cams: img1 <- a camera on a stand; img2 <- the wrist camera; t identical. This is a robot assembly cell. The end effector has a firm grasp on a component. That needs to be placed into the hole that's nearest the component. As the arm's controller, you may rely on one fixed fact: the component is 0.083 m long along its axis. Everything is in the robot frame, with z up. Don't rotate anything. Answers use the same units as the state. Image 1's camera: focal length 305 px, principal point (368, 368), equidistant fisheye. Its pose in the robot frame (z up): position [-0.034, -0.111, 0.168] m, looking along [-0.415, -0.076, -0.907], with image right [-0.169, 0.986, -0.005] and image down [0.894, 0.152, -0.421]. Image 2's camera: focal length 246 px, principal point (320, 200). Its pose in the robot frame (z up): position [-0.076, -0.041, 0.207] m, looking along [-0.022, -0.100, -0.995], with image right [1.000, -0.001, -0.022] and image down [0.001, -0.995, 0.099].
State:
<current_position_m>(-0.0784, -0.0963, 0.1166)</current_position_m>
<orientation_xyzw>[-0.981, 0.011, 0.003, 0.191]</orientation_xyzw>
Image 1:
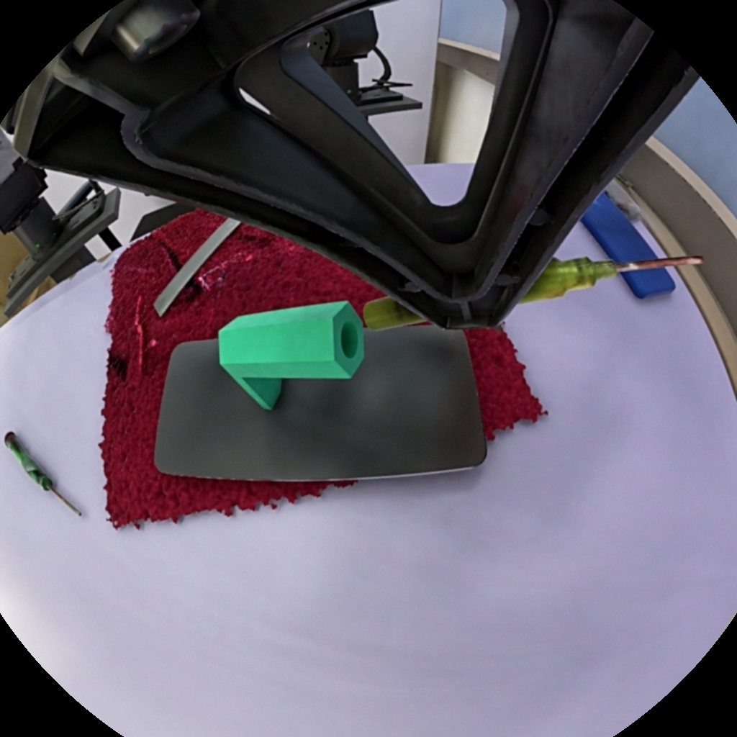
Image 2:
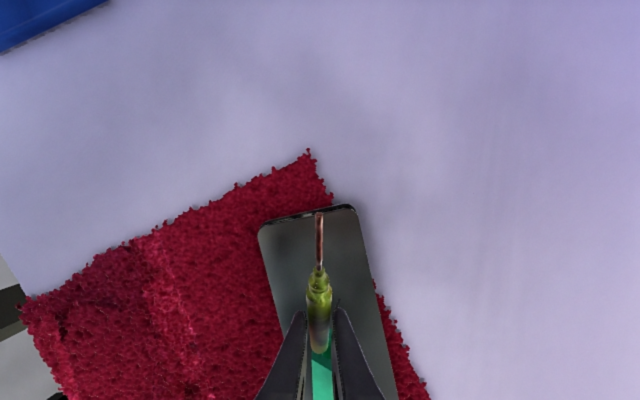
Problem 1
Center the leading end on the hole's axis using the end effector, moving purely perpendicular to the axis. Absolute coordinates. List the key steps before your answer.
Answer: Now at (-0.0784, -0.0963, 0.1166)
Move by (0.0054, 0.0008, -0.0020)
x: -0.0784 + 0.0054 = -0.0730
y: -0.0963 + 0.0008 = -0.0955
z: 0.1166 - 0.0020 = 0.1146
So: (-0.0730, -0.0955, 0.1146)
